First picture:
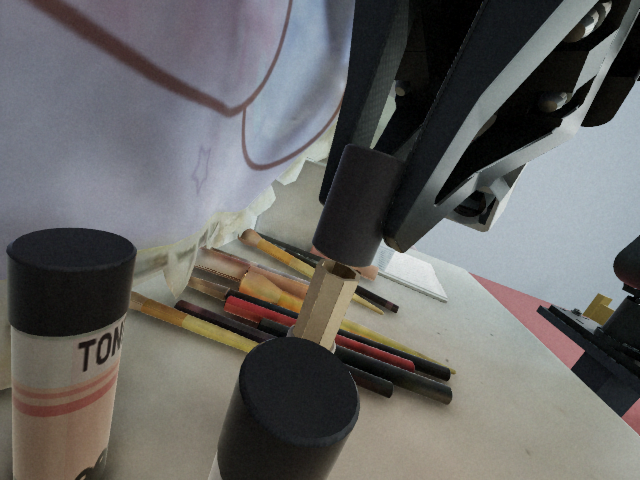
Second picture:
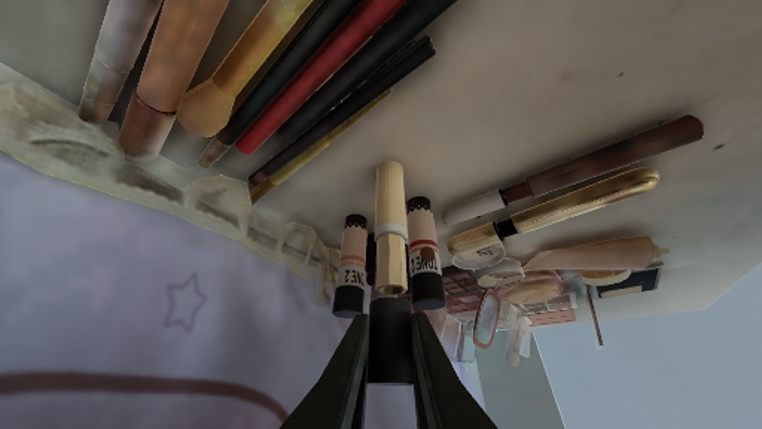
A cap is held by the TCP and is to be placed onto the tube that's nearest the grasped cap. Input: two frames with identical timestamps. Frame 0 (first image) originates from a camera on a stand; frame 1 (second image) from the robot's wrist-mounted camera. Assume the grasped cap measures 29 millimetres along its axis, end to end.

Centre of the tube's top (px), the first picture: (339, 269)
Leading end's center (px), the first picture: (340, 253)
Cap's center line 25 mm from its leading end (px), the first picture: (373, 170)
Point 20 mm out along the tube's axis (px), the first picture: (364, 207)
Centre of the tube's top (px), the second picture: (391, 290)
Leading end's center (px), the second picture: (390, 303)
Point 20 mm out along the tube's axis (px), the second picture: (392, 339)
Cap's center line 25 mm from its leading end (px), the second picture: (390, 371)
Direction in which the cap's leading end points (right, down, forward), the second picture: [0.02, -0.79, 0.62]
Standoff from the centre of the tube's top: 5 mm
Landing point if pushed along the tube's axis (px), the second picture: (390, 291)
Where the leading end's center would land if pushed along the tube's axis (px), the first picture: (334, 269)

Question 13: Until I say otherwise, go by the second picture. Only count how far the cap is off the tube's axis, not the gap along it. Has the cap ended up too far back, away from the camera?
Yes
